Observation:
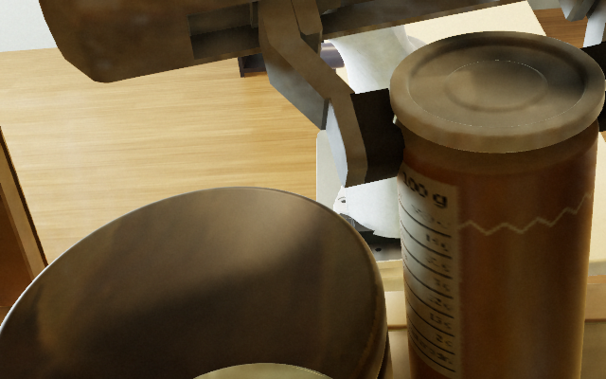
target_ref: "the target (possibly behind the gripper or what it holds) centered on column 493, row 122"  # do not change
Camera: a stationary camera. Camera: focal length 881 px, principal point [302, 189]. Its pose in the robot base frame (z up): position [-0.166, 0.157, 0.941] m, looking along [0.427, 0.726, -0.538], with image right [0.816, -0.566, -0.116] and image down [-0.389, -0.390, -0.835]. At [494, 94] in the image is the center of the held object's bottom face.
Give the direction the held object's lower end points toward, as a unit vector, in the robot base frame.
[0.03, 0.06, -1.00]

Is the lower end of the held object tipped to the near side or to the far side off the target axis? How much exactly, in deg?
3° to the far side

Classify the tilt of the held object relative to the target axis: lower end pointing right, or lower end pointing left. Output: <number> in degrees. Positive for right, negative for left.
-1

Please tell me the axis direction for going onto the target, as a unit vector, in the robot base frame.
[0.00, 0.00, -1.00]

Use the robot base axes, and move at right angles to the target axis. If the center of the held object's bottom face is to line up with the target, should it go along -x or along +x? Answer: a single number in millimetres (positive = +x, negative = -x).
0

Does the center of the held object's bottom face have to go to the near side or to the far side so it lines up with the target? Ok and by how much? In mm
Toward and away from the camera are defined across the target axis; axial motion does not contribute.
0 mm

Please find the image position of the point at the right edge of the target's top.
[599, 120]

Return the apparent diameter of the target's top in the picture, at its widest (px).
205

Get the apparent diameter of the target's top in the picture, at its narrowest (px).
98

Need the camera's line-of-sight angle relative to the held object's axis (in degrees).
59

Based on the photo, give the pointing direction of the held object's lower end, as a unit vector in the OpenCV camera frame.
[0.11, 0.80, 0.59]

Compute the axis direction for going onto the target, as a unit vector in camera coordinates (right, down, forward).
[0.12, 0.83, 0.54]

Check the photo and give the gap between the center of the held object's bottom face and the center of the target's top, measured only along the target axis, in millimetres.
7
